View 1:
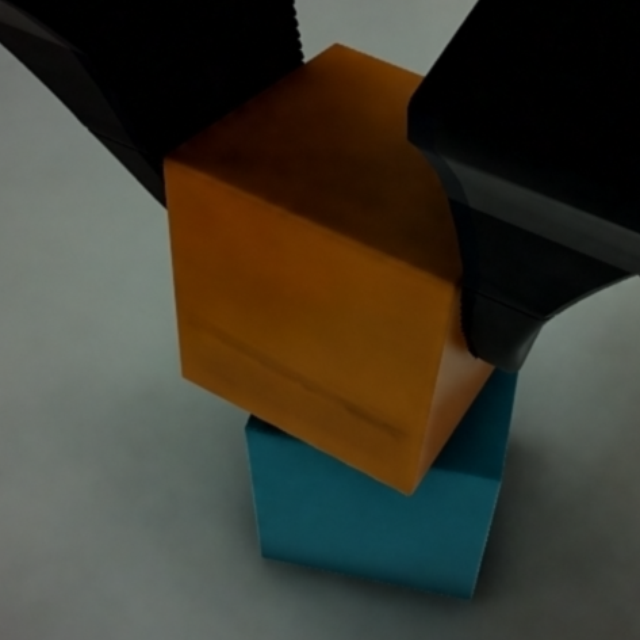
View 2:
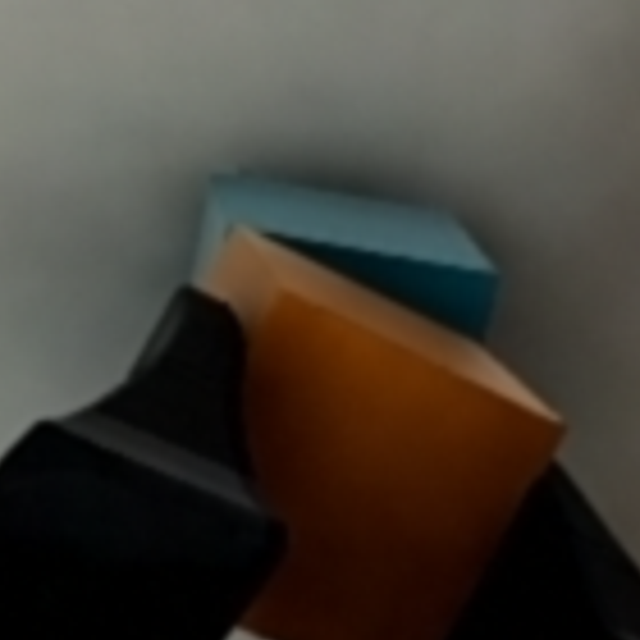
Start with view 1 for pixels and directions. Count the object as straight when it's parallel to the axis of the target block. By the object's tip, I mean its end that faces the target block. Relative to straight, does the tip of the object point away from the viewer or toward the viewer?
toward
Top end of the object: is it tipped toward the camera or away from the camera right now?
away
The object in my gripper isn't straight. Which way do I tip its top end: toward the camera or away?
Toward the camera.
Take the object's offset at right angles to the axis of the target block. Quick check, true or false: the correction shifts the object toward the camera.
False
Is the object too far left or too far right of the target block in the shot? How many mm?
Left, 6.5 mm
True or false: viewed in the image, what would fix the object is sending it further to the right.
True
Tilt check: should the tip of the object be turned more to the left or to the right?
right
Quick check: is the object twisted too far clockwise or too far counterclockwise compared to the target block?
clockwise
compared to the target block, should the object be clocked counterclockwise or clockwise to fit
counterclockwise
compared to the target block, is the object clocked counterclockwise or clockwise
clockwise
